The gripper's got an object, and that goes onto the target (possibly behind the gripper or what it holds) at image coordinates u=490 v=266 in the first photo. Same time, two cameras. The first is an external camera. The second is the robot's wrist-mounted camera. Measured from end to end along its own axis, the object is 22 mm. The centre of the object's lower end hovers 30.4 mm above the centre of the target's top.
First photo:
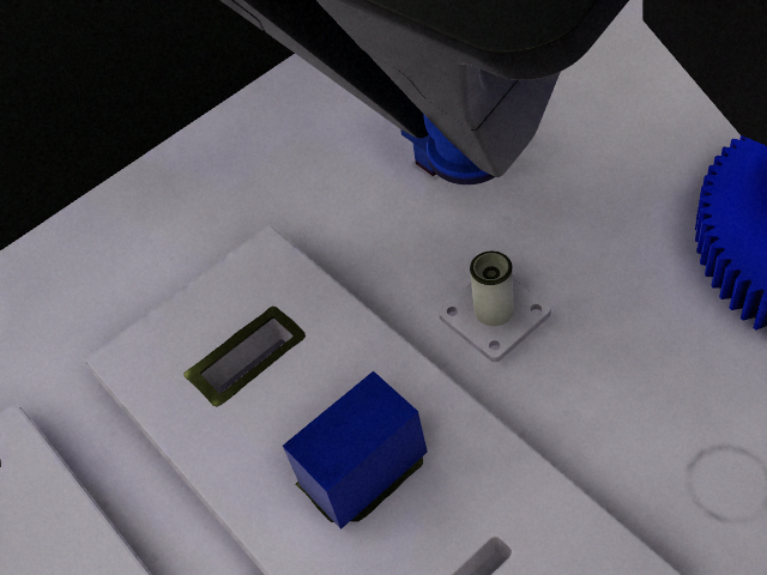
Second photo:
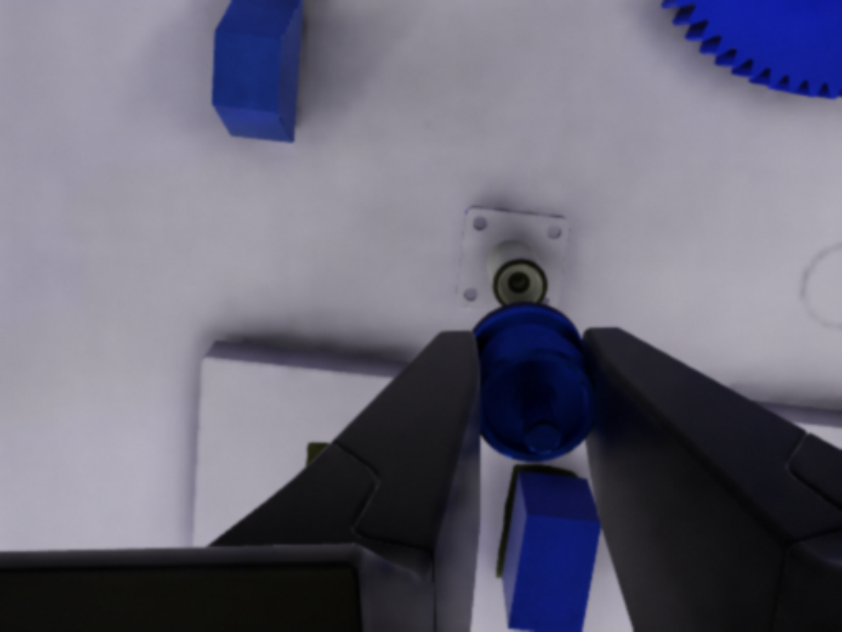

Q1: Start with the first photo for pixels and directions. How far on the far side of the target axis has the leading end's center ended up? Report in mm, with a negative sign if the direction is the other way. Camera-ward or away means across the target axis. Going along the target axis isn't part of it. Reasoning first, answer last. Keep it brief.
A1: The first photo: leading end at (470, 155), target at (490, 266)
The second photo: leading end at (523, 355), target at (520, 286)
Let g be the gap along the axis, d the offset away from the first photo's camera, and s the offset to the right in the first photo
s ≈ -2.1 mm
In the first photo it looks 19.5 mm out along the axis: 0.62 g + 0.79 d + 0.01 s = 19.5
In the second photo it looks 8.1 mm out along the axis: 0.27 g - 0.89 d - 0.37 s = 8.1
Solving: g = 30.3 mm, d = 1.0 mm
Final answer: +1.0
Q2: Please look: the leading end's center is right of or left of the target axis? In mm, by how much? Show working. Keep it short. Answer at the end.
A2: Leading end at (470, 155), target at (490, 266)
Gap along the axis ≈ 30.4 mm
Pushed straight on, it lands at (479, 263)
Its miss has a component of 10.8 px left
Scale that way ≈ 5.06 px/mm
Offset = 10.8 / 5.06 = 2.1 mm
Final answer: left, 2.1 mm
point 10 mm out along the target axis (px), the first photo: (488, 234)
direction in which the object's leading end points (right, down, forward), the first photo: [0.16, 0.56, 0.81]
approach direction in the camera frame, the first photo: [0.13, 0.60, 0.79]
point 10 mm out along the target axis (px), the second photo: (526, 304)
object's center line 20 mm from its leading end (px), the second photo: (541, 428)
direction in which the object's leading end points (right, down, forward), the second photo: [0.01, -0.33, 0.94]
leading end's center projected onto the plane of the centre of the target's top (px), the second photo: (505, 290)
